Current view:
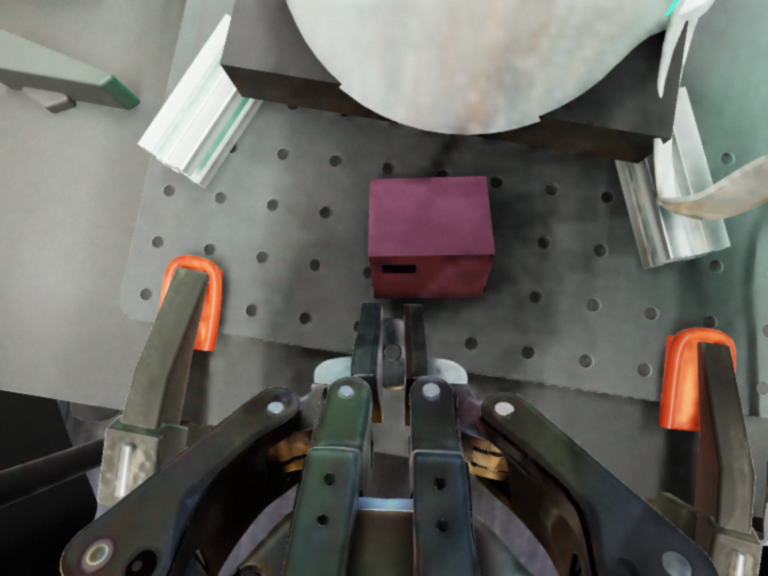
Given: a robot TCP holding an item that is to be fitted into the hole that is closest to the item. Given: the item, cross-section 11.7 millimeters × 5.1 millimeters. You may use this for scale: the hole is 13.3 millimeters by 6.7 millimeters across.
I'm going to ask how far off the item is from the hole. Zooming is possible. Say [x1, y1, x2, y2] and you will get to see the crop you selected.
[300, 220, 520, 440]
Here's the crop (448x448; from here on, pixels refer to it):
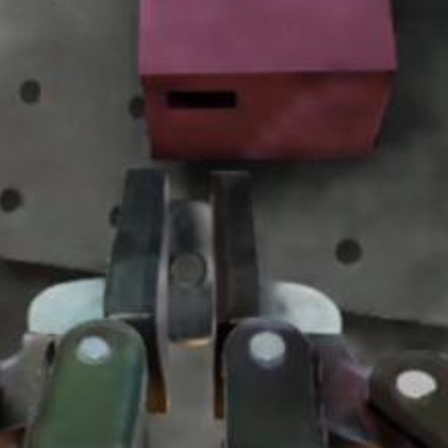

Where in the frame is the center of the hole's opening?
(201, 100)

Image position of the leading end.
(187, 202)

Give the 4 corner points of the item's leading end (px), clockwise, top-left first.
(159, 198), (214, 197), (214, 205), (161, 206)

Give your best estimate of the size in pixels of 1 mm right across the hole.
5.3

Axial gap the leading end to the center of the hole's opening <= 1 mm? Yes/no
No

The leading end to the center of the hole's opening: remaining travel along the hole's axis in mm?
19.7 mm

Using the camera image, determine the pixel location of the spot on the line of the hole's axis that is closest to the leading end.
(202, 195)

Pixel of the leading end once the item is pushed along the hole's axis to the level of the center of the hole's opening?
(187, 107)

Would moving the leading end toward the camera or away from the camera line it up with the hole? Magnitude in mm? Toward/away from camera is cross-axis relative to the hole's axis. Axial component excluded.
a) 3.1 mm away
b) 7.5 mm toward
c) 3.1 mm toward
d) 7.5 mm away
c

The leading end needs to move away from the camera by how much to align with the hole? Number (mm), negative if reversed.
-3.1

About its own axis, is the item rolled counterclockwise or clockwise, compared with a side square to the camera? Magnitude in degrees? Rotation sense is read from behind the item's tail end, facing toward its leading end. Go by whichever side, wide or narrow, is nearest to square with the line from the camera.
1° counterclockwise

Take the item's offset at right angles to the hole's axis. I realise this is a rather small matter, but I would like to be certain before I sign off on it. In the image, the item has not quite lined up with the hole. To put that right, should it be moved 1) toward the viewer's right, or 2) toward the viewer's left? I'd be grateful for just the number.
1

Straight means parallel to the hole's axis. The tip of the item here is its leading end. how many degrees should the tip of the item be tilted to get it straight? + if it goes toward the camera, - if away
-8°

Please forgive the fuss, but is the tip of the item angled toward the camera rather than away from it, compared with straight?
Yes

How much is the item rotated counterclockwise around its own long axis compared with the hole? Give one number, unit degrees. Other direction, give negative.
0

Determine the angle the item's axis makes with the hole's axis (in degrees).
8
